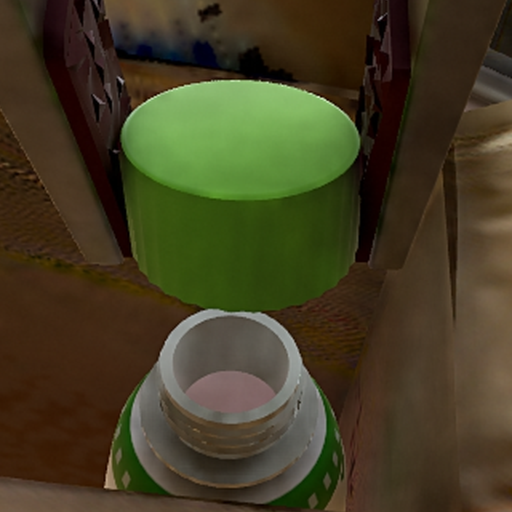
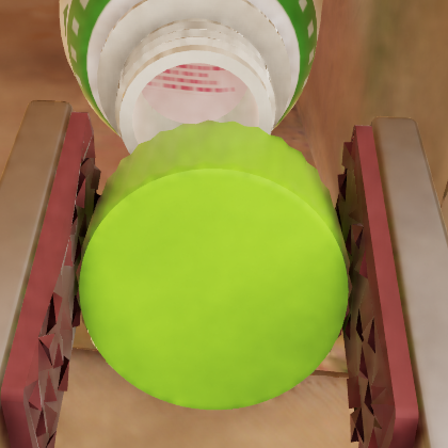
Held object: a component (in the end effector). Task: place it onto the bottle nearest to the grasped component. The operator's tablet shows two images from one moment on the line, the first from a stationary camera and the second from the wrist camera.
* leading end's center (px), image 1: x=246, y=239
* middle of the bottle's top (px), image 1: x=231, y=362
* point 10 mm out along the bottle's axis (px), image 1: x=232, y=329
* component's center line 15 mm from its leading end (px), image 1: x=243, y=141
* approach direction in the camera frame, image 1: [-0.15, 0.50, 0.85]
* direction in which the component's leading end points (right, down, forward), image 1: [-0.08, 0.67, 0.74]
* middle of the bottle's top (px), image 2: x=195, y=122
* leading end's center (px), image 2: x=215, y=238
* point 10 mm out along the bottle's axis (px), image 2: x=197, y=152
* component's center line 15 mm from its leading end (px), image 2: x=213, y=292
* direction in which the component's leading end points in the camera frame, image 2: [0.04, -0.35, 0.94]
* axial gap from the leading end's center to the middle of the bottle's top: 32.5 mm
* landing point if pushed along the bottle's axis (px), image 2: x=207, y=122
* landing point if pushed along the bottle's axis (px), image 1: x=241, y=363
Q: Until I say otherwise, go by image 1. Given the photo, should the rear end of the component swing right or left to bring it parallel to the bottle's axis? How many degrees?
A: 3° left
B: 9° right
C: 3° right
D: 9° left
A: C
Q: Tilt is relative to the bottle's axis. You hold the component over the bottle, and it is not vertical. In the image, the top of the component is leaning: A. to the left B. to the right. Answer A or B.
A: A
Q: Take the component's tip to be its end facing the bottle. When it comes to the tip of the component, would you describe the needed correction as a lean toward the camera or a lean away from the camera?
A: Away
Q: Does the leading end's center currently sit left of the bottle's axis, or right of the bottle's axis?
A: right
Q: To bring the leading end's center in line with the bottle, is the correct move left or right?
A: left
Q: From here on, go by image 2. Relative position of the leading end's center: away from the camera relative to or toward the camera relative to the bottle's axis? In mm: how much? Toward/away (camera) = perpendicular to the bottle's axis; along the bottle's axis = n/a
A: away, 0.2 mm
